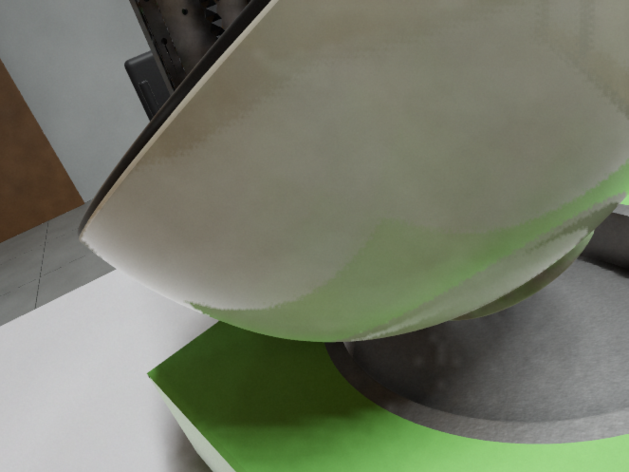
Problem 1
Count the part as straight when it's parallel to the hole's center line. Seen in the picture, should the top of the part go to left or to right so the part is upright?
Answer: right
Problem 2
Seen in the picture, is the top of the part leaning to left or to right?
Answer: left
